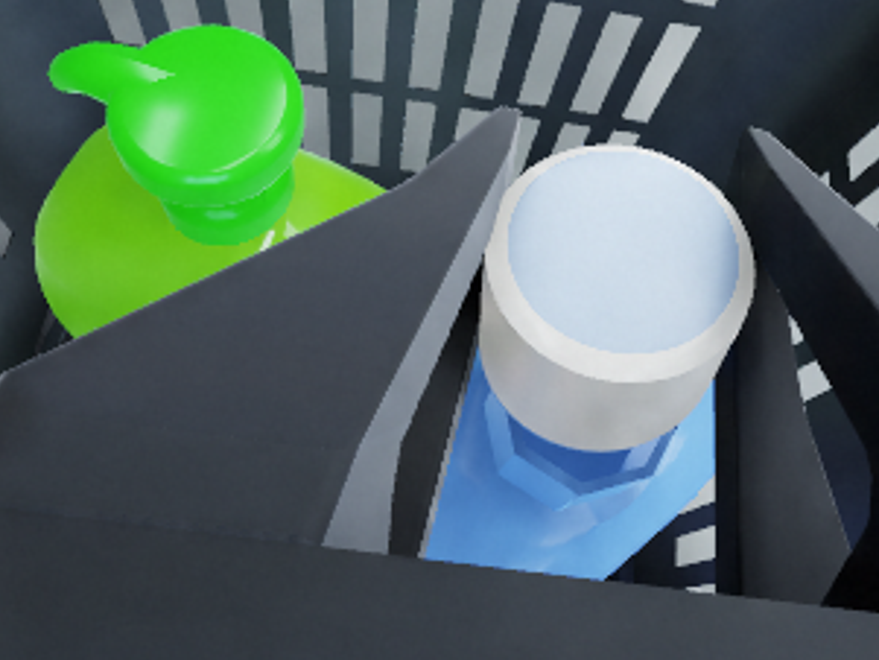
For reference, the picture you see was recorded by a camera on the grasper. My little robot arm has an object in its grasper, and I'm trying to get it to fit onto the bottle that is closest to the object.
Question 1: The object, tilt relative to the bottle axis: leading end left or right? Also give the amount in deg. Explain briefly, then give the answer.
Leading end at (598, 335)
20 mm back along its center line: (623, 252)
If it were straight, that would be at (637, 288)
The difference has a component of 13.7 px left
At about 9.03 px/mm, that's 13.7 / 9.03 = 1.5 mm
Its rear end leans asin(1.5 / 20) = 4° that way, so its leading end points right
Answer: Right, 4°

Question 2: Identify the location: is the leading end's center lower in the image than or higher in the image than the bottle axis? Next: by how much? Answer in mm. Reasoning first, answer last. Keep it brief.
Leading end at (598, 335), bottle at (594, 393)
Gap along the axis ≈ 5.2 mm
Pushed straight on, it lands at (589, 346)
Its miss has a component of 47.2 px up in the image
Scale that way ≈ 7.91 px/mm
Offset = 47.2 / 7.91 = 6.0 mm
Answer: Higher, 6.0 mm

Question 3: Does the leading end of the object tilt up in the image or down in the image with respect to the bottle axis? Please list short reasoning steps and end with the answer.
Leading end at (598, 335)
20 mm back along its center line: (623, 252)
If it were straight, that would be at (637, 288)
The difference has a component of 36.2 px up in the image
At about 8.91 px/mm, that's 36.2 / 8.91 = 4.1 mm
Its rear end leans asin(4.1 / 20) = 12° that way, so its leading end points down in the image
Answer: Down

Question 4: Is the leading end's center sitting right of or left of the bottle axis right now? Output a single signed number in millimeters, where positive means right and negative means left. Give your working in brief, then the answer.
Leading end at (598, 335), bottle at (594, 393)
Gap along the axis ≈ 5.2 mm
Pushed straight on, it lands at (589, 346)
Its miss has a component of 5.9 px left
Scale that way ≈ 7.68 px/mm
Offset = 5.9 / 7.68 = 0.8 mm
Answer: -0.8
